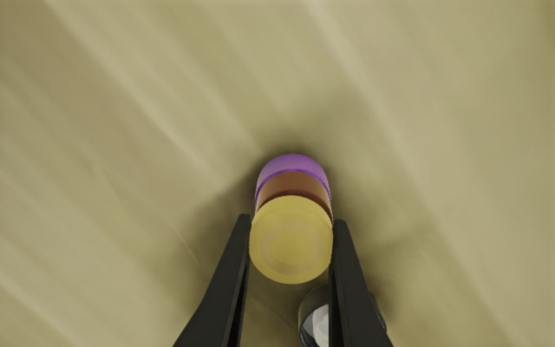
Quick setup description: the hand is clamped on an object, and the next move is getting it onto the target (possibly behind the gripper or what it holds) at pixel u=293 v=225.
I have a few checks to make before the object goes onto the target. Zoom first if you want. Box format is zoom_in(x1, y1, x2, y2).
zoom_in(210, 140, 380, 310)
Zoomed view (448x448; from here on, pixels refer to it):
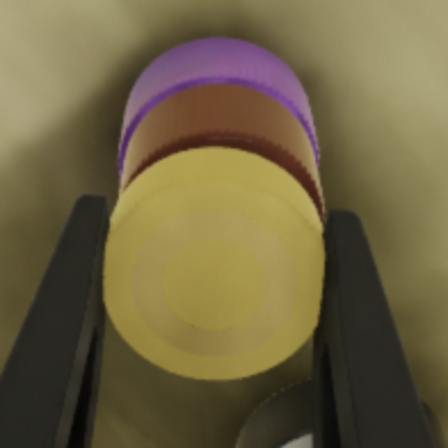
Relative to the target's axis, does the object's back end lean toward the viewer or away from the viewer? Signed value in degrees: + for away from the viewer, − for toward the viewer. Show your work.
If it were straight, the object would be seen about 32° from end-on
It's seen about 28° from end-on
Its back end leans 32 - 28 = 4° toward the viewer, so its leading end points away from the viewer
=> -4
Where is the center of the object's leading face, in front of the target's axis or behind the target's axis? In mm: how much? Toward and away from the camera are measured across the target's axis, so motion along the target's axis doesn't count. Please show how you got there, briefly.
Leading end at (215, 246), target at (220, 226)
Gap along the axis ≈ 4.3 mm
Pushed straight on, it lands at (215, 230)
Its miss has a component of 3.5 px away from the viewer
Scale that way ≈ 6.17 px/mm
Offset = 3.5 / 6.17 = 0.6 mm
=> behind, 0.6 mm
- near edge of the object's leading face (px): (213, 145)
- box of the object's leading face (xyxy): [107, 145, 324, 340]
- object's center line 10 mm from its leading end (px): (214, 284)
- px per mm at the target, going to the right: 7.2
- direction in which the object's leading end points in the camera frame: [0.05, -0.32, 0.95]
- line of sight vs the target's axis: 31°
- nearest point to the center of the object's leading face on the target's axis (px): (220, 243)
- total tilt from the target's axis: 5°
